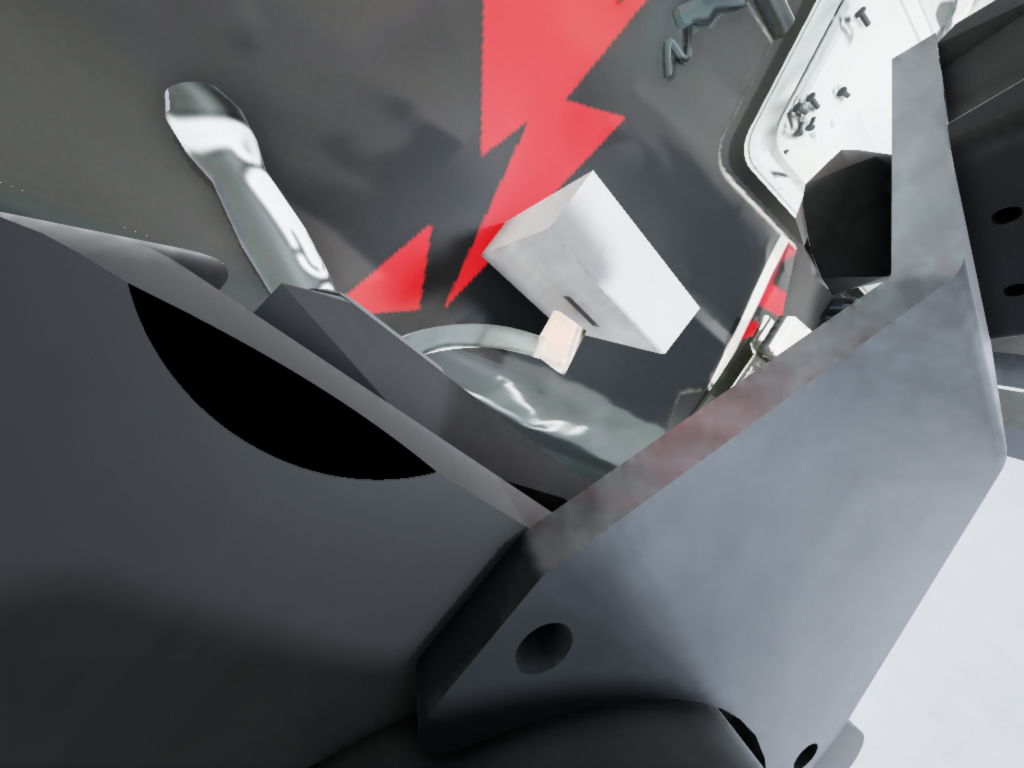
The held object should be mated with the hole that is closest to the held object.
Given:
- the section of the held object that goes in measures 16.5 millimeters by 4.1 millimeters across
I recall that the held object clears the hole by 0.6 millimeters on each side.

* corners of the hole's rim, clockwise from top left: [562, 296], [569, 296], [600, 327], [593, 326]
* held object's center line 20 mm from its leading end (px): [541, 362]
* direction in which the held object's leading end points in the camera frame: [0.61, -0.79, -0.01]
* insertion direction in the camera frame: [0.61, -0.80, -0.01]
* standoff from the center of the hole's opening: 3.7 mm
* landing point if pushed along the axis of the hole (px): [580, 312]
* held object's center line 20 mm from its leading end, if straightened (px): [542, 362]

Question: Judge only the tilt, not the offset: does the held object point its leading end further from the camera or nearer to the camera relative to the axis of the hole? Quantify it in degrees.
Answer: 0°
